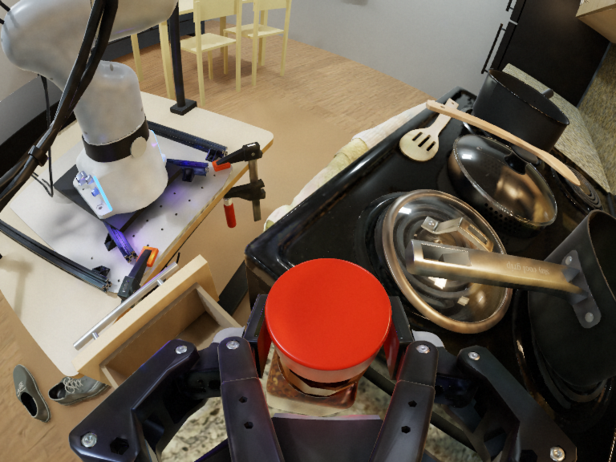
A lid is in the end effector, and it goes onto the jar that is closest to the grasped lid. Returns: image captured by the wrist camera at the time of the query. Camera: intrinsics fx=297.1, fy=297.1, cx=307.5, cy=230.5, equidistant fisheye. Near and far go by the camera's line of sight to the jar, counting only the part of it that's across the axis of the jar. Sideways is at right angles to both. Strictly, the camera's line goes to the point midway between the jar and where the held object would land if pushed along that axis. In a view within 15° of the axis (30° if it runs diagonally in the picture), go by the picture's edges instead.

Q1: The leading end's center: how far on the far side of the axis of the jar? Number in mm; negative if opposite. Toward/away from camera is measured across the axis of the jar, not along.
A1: 3.3

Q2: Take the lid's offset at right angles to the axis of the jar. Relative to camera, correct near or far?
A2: Near

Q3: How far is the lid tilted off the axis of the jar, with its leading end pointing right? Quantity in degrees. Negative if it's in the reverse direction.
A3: 8

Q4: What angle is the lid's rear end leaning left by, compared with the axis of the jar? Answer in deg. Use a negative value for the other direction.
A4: 8
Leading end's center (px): (327, 331)
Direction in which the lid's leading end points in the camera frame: [0.04, 0.63, 0.77]
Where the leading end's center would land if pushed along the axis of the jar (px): (325, 335)
